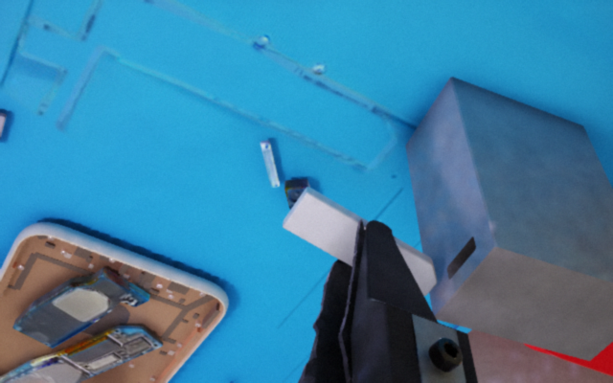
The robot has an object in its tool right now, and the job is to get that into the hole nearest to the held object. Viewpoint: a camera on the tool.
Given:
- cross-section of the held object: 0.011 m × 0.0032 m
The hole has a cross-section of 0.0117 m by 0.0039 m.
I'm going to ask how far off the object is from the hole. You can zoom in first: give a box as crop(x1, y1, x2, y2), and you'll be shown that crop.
crop(250, 83, 550, 383)
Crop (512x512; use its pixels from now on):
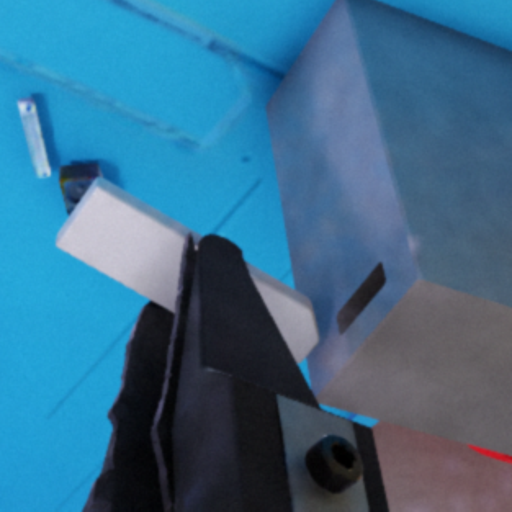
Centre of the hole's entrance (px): [360, 299]
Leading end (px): [311, 344]
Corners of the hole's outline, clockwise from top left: [381, 260], [386, 282], [340, 337], [335, 315]
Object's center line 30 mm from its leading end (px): [127, 238]
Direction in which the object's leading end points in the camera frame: [0.85, 0.49, 0.18]
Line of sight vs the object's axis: 67°
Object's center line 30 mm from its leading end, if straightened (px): [111, 287]
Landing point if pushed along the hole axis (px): [321, 347]
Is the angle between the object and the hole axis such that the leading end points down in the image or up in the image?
Down
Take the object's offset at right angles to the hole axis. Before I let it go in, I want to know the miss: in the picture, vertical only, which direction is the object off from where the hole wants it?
Down
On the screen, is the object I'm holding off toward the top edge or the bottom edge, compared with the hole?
bottom
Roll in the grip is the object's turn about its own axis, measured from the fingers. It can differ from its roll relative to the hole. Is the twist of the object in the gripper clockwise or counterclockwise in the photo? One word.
counterclockwise
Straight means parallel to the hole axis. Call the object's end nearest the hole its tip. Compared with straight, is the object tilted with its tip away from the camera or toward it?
It's tilted with its tip toward the camera.
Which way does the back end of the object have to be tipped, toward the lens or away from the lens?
Toward the lens
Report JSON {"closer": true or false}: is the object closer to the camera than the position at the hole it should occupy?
{"closer": false}
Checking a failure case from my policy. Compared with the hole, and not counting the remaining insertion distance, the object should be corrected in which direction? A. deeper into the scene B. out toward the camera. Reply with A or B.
B
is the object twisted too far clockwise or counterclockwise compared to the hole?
counterclockwise
